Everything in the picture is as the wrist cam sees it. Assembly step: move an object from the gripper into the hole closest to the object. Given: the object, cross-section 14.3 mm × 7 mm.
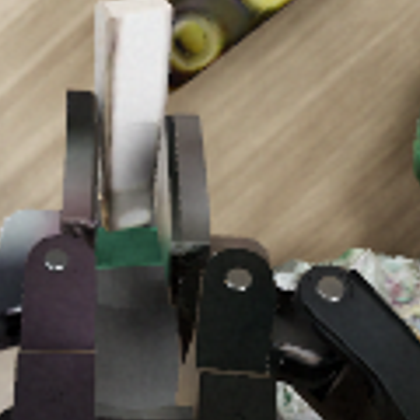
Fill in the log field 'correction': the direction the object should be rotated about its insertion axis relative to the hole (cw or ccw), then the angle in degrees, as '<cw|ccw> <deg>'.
cw 18
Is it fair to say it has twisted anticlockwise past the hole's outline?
Yes
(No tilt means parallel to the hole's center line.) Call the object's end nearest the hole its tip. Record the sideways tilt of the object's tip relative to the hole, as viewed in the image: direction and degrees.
Left, 2°
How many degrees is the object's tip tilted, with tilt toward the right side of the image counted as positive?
-2°
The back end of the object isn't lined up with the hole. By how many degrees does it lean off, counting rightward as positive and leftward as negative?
+2°
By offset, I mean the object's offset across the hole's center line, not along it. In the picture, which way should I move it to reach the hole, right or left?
right
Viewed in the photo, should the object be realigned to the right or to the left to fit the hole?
Right
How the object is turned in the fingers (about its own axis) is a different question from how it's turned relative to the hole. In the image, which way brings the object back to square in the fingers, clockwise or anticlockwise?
clockwise
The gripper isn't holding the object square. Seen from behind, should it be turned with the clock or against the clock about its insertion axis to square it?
It should be turned with the clock.
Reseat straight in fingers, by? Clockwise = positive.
+21°
